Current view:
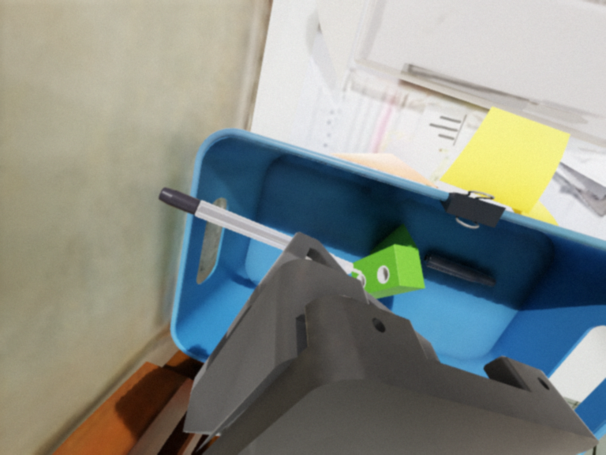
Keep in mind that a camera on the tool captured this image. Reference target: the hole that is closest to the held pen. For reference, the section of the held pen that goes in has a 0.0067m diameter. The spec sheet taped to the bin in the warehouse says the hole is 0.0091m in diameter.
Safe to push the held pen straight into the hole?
Not yet. Tilt the held pen's back end 12° toward the bottom of the picture, pivoting on its leading end. Move the held pen 0.0023 m to the far side. Then push it straight in.

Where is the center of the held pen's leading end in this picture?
(361, 273)

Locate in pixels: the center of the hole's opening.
(383, 274)

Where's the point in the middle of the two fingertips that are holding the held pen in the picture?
(302, 244)

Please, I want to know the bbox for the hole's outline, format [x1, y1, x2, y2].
[378, 267, 388, 281]

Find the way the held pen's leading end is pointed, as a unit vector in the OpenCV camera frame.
[0.86, 0.37, 0.35]

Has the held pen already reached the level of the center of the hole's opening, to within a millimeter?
No

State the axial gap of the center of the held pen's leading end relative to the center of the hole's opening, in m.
0.0182 m

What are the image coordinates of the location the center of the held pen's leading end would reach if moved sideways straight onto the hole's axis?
(359, 271)

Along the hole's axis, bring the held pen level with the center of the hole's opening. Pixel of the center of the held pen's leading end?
(385, 276)
